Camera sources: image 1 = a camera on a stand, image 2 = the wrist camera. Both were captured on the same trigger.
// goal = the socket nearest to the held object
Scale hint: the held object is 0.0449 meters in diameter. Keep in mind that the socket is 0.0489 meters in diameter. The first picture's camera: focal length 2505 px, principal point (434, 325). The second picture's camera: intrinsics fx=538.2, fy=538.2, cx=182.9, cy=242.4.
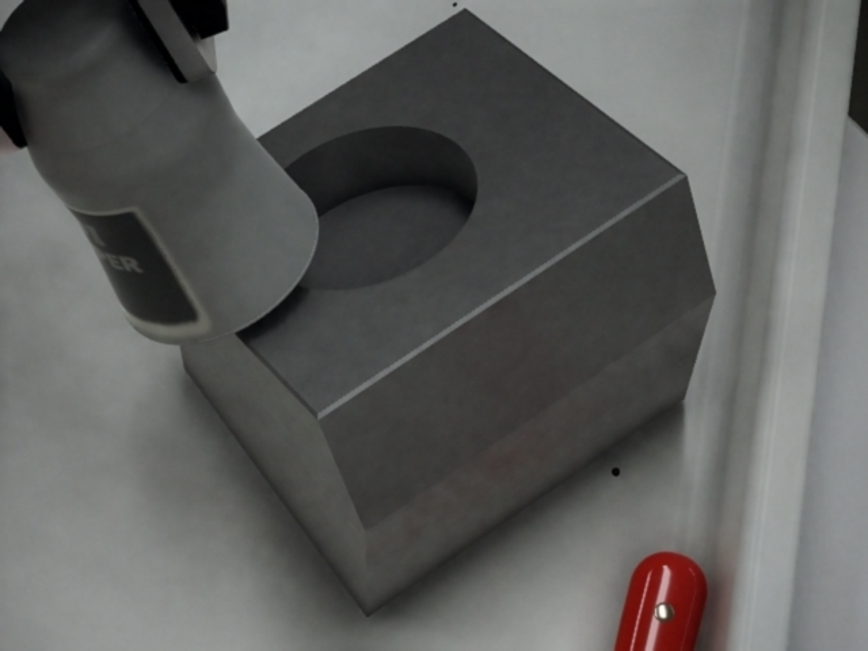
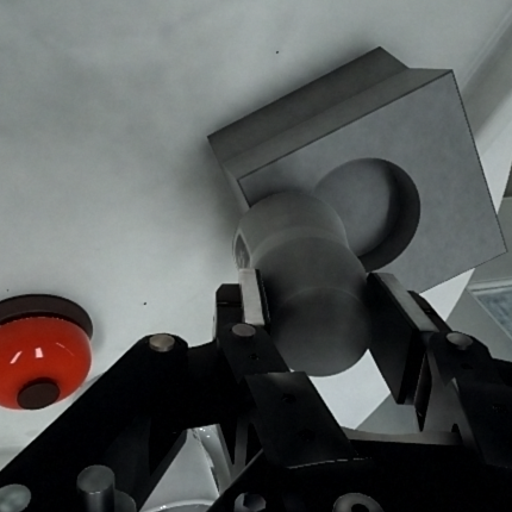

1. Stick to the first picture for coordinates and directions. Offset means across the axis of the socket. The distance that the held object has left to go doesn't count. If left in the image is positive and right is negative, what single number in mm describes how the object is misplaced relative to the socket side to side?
+31.9 mm

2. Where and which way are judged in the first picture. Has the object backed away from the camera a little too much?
No

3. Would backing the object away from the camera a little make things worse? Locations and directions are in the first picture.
No

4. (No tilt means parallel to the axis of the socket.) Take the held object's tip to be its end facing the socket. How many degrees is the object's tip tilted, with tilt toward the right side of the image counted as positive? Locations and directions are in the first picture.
8°

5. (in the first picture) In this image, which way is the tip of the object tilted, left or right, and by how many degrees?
Right, 8 degrees

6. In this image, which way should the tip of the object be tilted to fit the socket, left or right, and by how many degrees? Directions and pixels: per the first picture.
Left, 8 degrees
